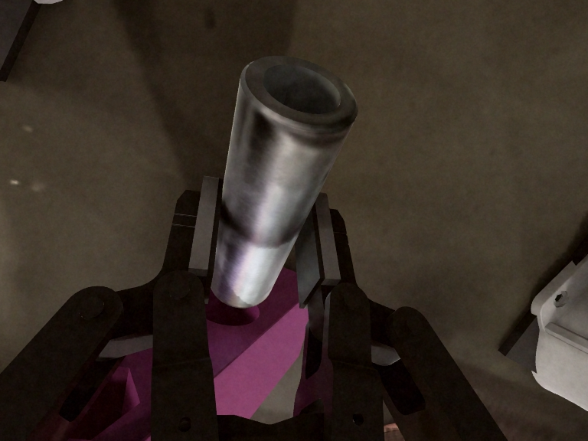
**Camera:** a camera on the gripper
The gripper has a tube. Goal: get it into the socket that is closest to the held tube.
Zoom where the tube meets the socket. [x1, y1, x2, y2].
[130, 90, 430, 390]
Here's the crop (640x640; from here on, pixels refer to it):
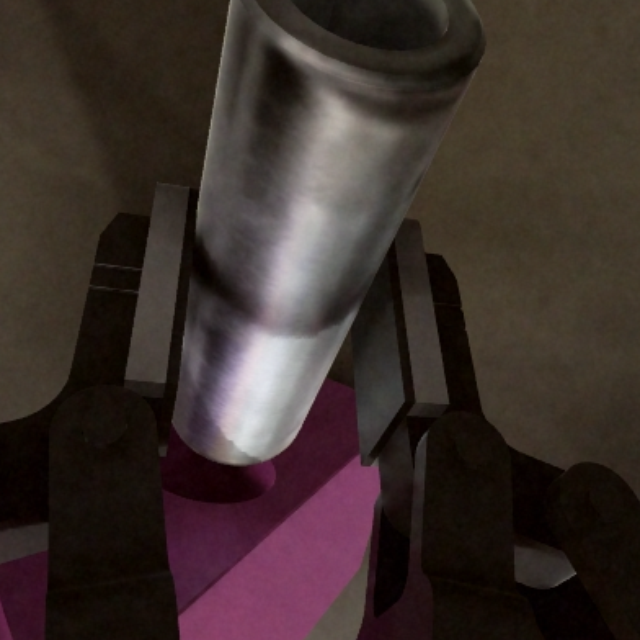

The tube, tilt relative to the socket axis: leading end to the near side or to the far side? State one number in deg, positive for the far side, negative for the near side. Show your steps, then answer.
If it were straight, the tube would be seen about 65° from end-on
It's seen about 28° from end-on
Its tail end leans 65 - 28 = 37° to the near side, so its leading end points to the far side
Answer: 37

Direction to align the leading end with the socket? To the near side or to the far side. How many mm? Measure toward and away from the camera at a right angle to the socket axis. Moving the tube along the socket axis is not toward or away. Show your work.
Leading end at x=237, y=402, socket at x=207, y=463
Gap along the axis ≈ 19.5 mm
Pushed straight in, it lands at x=218, y=479
Its miss has a component of 14.1 px to the near side
Scale that way ≈ 2.26 px/mm
Offset = 14.1 / 2.26 = 6.2 mm
Answer: 6.2 mm to the far side

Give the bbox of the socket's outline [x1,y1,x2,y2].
[136, 428, 275, 503]

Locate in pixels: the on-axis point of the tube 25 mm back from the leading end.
x=256, y=343

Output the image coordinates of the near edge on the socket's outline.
x=197, y=501

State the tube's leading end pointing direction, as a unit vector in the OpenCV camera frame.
[-0.26, 0.59, 0.76]

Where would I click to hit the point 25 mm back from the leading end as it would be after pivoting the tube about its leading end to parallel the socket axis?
x=262, y=296
